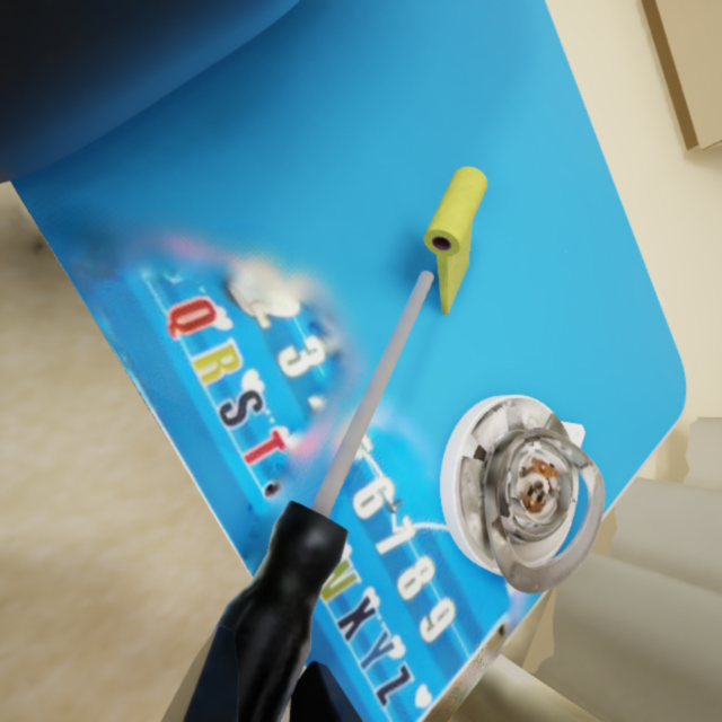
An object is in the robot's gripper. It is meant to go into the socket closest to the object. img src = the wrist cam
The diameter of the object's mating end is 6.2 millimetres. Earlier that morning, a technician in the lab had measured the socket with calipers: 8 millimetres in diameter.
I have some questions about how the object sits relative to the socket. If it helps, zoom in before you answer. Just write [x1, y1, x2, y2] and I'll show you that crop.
[360, 200, 500, 340]
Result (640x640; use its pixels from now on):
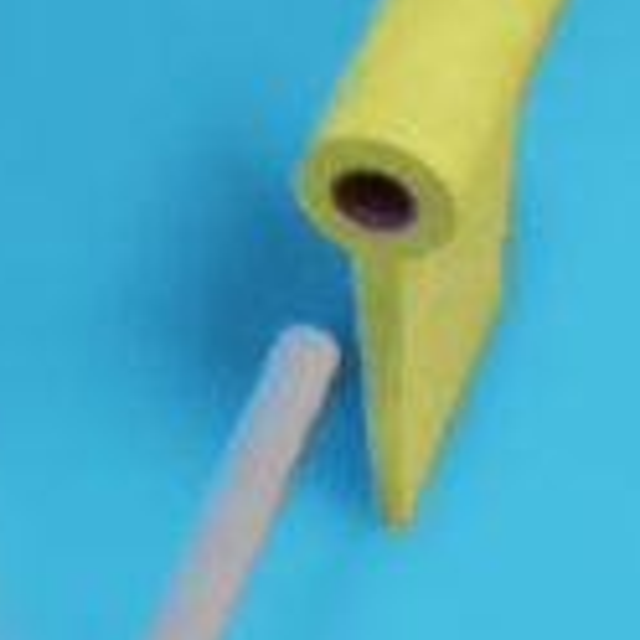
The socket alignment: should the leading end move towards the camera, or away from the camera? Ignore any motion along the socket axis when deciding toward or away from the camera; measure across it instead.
Away
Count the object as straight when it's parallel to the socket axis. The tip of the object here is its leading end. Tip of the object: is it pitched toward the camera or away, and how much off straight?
Away, 9°
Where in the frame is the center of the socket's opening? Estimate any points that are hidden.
(373, 200)
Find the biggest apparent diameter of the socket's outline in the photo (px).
79
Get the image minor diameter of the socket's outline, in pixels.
51
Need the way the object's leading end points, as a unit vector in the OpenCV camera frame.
[0.39, -0.80, 0.46]
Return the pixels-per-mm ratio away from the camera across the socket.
6.5
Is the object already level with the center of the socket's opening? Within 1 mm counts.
No
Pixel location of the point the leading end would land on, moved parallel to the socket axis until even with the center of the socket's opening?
(390, 168)
